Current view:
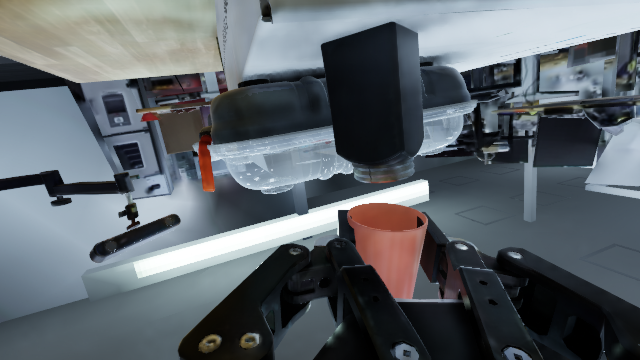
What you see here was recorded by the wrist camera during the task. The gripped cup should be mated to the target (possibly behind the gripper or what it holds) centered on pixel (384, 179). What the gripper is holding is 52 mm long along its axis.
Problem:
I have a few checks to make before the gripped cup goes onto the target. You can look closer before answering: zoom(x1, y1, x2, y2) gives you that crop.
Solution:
zoom(280, 110, 470, 300)
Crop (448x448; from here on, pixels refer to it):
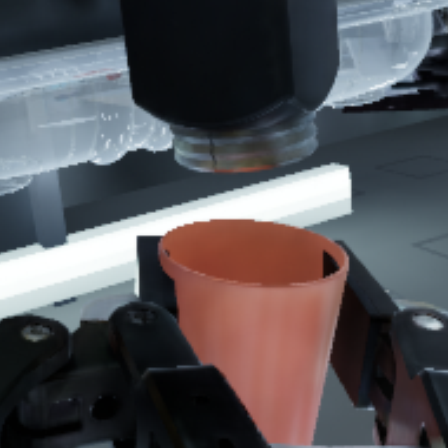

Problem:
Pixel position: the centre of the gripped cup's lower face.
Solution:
(251, 246)

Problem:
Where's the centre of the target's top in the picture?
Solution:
(247, 165)

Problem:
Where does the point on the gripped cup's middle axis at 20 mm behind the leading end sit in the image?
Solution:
(247, 329)

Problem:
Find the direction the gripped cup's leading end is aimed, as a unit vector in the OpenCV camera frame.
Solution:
[0.00, -0.97, -0.23]

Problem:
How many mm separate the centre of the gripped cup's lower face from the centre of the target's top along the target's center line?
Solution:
16.9 mm

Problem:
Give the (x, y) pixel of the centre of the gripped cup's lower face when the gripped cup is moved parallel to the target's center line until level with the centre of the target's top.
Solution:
(244, 171)

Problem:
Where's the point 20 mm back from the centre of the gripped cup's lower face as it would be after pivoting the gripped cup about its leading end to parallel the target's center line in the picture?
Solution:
(259, 329)

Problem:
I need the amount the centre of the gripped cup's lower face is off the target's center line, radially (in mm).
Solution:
5.4
